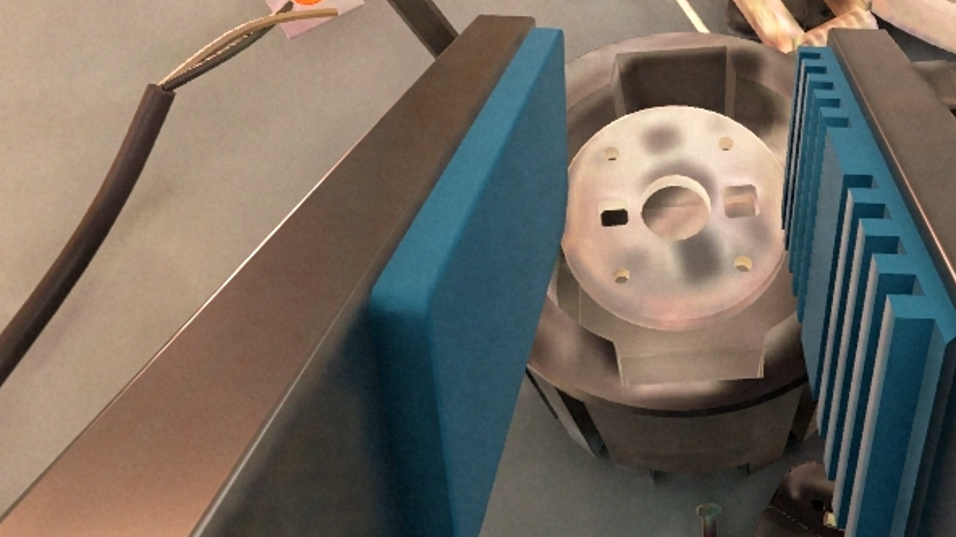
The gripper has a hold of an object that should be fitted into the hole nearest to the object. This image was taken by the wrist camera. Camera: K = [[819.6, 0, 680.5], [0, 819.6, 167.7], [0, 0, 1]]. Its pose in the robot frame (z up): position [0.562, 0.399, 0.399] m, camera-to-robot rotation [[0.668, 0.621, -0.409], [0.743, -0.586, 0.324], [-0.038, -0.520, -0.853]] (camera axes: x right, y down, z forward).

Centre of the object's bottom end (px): (675,216)
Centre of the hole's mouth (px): (680,196)

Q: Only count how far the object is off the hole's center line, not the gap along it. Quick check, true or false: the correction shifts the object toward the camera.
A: False

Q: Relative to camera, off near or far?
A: Near
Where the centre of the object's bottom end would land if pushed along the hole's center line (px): (676,227)

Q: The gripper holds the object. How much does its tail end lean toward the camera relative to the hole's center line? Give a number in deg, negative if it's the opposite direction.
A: 6

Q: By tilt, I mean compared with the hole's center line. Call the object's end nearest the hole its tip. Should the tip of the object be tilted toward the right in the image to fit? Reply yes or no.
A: yes

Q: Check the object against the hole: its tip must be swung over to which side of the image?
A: Right

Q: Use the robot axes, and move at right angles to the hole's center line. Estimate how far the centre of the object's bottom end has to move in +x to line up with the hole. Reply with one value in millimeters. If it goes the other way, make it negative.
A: -2.7

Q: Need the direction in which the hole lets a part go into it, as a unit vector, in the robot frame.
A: [0.00, 0.00, -1.00]
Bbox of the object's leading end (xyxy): [559, 116, 790, 330]
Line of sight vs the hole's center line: 30°
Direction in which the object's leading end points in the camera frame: [-0.01, 0.44, 0.90]
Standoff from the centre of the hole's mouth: 2.5 mm
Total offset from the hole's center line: 4.1 mm
